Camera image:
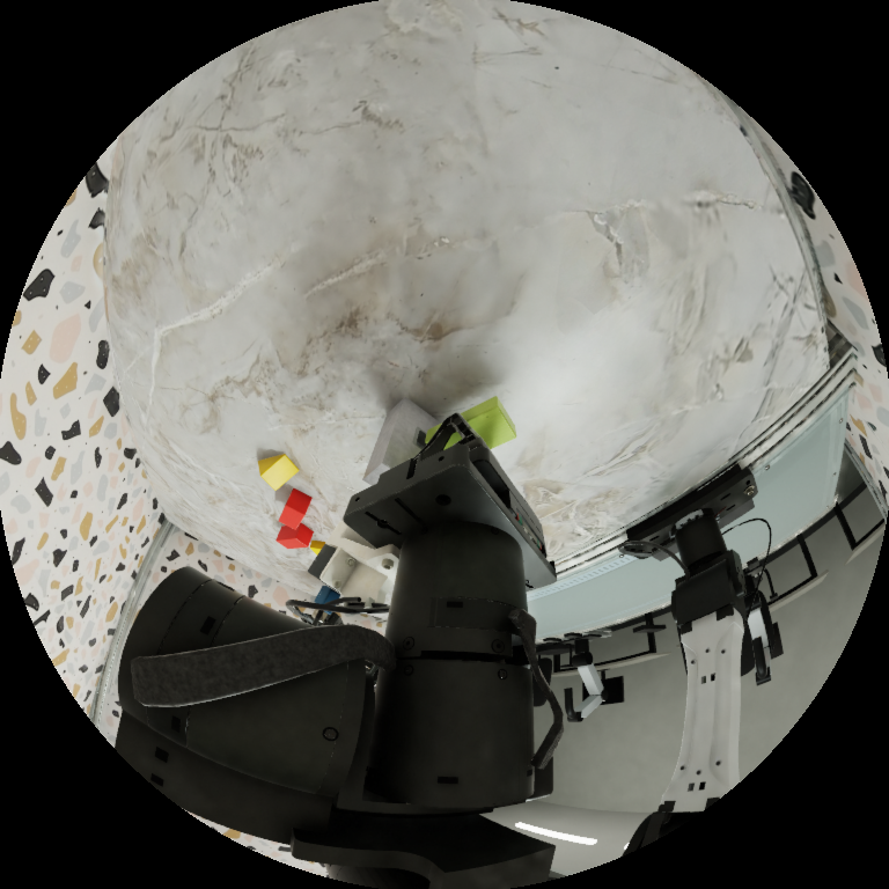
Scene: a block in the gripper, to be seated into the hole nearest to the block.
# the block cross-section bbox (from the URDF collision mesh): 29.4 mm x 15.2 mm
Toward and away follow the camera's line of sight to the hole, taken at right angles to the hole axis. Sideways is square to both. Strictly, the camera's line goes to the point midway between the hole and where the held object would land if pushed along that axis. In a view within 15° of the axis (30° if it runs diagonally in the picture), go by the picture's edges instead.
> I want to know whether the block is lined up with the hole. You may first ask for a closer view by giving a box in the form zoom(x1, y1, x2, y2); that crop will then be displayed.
zoom(380, 370, 520, 510)
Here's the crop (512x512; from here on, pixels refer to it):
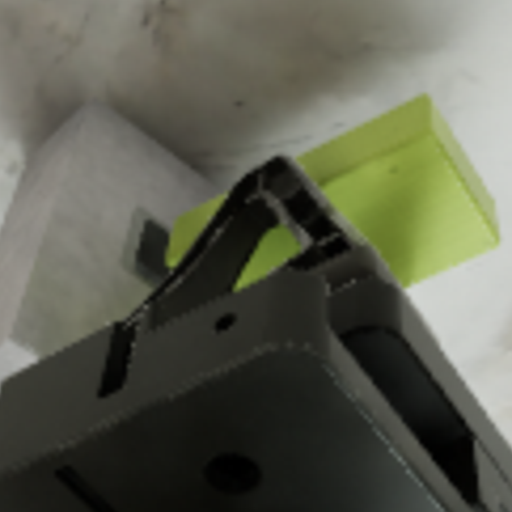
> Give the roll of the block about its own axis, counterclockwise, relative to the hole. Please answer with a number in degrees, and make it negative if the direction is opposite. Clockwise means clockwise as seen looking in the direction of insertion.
-5
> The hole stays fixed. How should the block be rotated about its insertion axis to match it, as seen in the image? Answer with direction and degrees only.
counterclockwise 5 degrees
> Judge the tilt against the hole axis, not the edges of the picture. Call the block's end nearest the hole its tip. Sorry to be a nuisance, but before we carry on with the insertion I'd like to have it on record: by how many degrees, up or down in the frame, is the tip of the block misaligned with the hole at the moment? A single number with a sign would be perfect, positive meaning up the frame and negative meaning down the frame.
+10°
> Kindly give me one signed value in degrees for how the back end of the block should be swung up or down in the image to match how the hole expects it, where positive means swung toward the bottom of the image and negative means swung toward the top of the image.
-10°
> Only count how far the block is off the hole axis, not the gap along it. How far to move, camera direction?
4 mm away from the camera.
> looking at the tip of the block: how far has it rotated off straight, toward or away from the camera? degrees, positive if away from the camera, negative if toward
-11°
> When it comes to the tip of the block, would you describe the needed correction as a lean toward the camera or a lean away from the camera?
Away
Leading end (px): (209,289)
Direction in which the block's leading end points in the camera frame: [-0.83, 0.39, 0.40]
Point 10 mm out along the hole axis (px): (227,257)
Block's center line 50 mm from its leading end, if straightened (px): (390,156)
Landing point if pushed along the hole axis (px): (194,300)
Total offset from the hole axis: 5 mm
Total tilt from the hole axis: 15°
